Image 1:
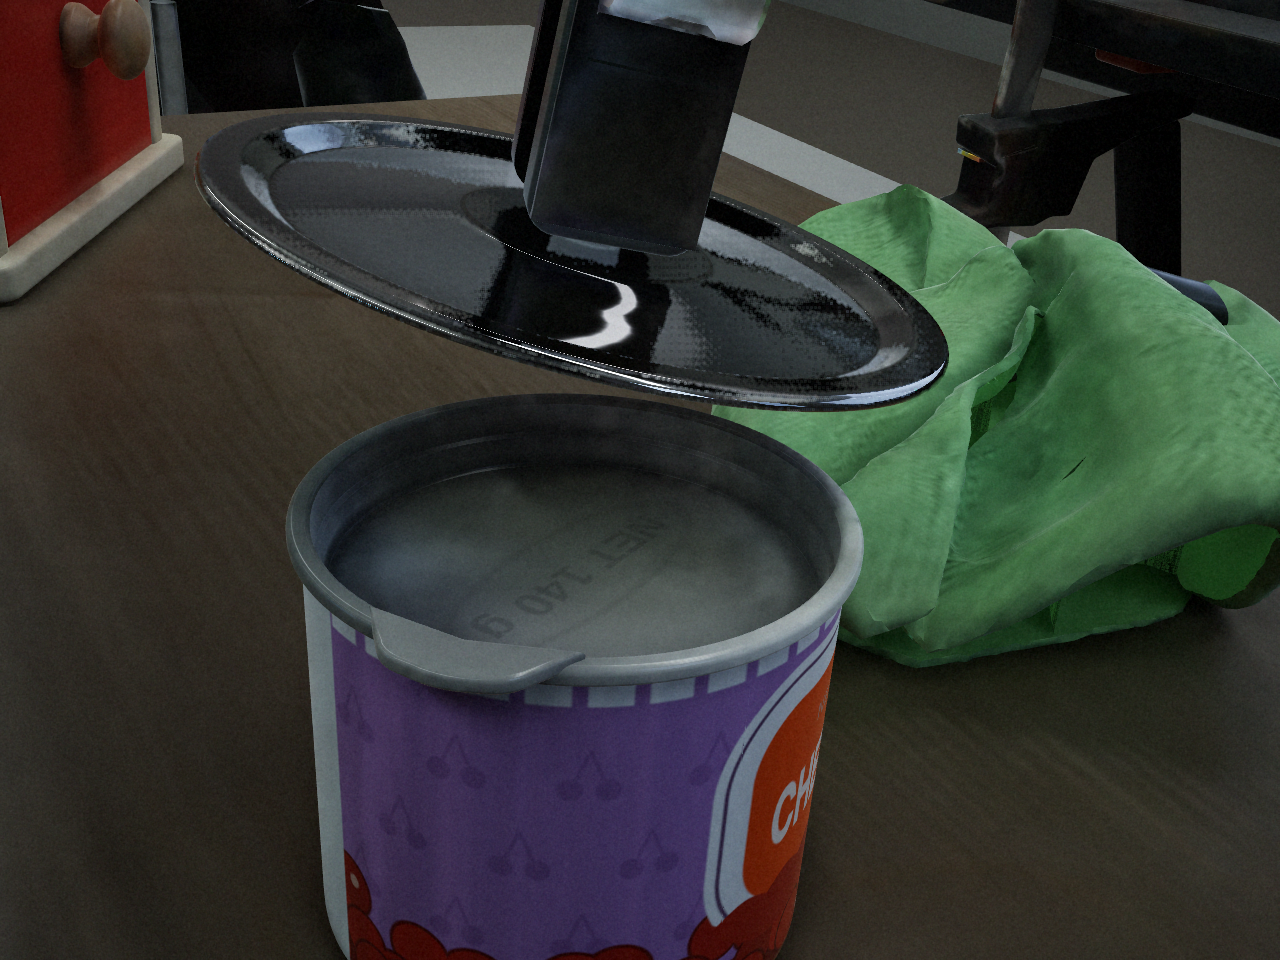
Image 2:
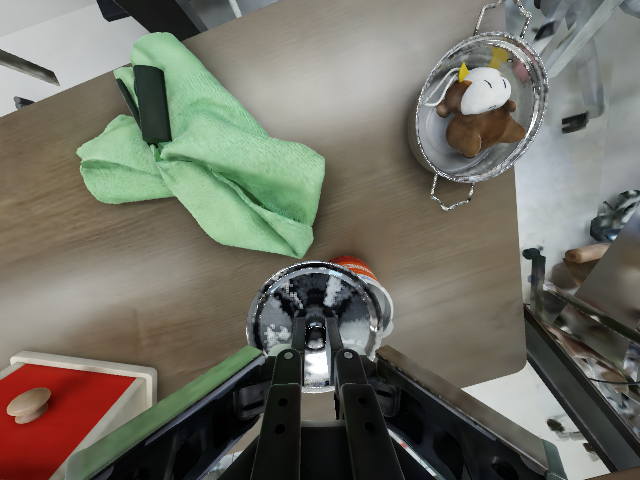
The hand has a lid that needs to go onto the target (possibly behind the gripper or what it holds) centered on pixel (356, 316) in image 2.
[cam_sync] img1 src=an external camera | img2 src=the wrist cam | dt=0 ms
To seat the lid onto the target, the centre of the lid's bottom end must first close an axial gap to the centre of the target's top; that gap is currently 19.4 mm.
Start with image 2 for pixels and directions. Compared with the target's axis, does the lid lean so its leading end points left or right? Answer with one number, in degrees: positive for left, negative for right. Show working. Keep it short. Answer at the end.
Leading end at (315, 327)
10 mm back along its center line: (315, 334)
If it were straight, that would be at (315, 337)
The difference has a component of 0.5 px right
At about 1.47 px/mm, that's 0.5 / 1.47 = 0.3 mm
Its rear end leans asin(0.3 / 10) = 2° that way, so its leading end points left
Final answer: 2

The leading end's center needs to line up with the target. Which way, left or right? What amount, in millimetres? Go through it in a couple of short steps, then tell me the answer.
Leading end at (315, 327), target at (356, 316)
Gap along the axis ≈ 19.4 mm
Pushed straight on, it lands at (315, 310)
Its miss has a component of 39.7 px left
Scale that way ≈ 1.22 px/mm
Offset = 39.7 / 1.22 = 32.5 mm
Final answer: 32.5 mm right

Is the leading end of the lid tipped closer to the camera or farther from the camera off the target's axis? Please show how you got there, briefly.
If it were straight, the lid would be seen about 39° from end-on
It's seen about 27° from end-on
Its rear end leans 39 - 27 = 12° closer to the camera, so its leading end points farther from the camera
Final answer: farther

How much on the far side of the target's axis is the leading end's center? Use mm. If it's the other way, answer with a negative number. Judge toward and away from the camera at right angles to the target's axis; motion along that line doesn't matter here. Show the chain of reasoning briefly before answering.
Image 2: leading end at (315, 327), target at (356, 316)
Image 1: leading end at (583, 252), target at (570, 509)
Let g be the gap along the axis, d the offset away from image 2's camera, and s the offset to the right in image 2
s ≈ -32.7 mm
In image 2 it looks -0.9 mm out along the axis: 0.62 g + 0.78 d + 0.11 s = -0.9
In image 1 it looks 33.7 mm out along the axis: 0.88 g - 0.16 d - 0.45 s = 33.7
Solving: g = 19.4 mm, d = -12.0 mm
Final answer: -12.0

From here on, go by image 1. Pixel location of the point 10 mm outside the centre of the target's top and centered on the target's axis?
(573, 430)

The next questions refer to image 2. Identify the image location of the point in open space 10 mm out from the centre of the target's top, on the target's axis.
(359, 324)

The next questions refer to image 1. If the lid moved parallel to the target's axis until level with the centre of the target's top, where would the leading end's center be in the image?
(577, 388)
